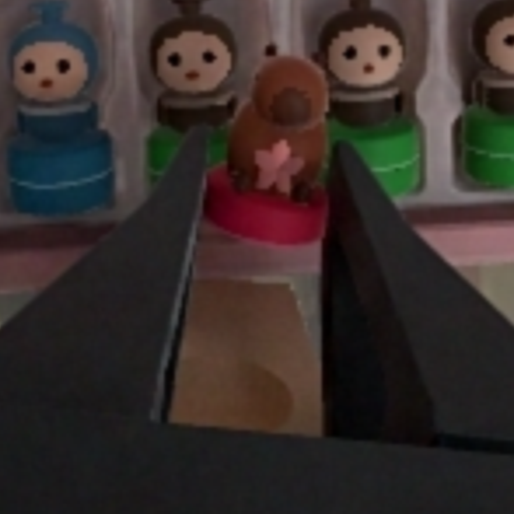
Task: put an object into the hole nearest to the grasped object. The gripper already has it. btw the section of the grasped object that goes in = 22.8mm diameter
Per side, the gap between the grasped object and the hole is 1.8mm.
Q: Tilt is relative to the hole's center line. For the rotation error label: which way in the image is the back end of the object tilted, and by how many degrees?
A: Right, 4°

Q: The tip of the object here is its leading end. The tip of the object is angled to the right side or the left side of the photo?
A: It is angled to the left side.

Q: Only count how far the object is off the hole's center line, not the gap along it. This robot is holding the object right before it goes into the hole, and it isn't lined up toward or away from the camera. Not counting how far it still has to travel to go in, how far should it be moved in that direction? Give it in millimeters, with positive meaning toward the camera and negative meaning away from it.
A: -2.5 mm
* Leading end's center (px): [261, 218]
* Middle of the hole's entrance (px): [222, 394]
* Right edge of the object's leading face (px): [325, 231]
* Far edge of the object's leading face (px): [264, 193]
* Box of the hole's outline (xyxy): [150, 355, 294, 439]
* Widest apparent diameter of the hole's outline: 144 px
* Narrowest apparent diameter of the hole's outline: 81 px
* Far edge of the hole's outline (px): [227, 356]
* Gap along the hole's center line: 35.8 mm
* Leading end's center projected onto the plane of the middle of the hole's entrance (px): [236, 404]
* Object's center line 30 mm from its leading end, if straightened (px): [283, 52]
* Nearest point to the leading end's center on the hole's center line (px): [246, 210]
